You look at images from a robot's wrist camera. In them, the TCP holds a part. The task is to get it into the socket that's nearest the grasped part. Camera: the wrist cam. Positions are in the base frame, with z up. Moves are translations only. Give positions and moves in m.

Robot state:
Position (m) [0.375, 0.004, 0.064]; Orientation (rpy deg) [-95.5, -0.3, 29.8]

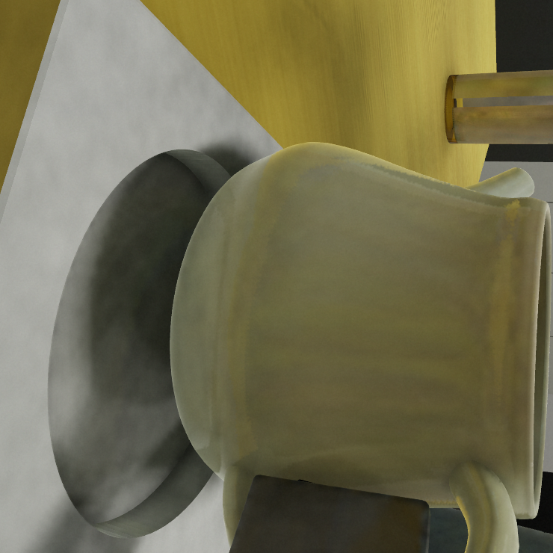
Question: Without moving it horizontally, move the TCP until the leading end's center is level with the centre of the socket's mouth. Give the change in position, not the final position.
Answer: [0.000, 0.000, -0.003]
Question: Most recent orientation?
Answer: [-95.5, -0.3, 29.8]
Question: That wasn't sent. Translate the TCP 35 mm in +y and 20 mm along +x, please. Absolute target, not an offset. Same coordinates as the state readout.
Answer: [0.395, 0.039, 0.064]
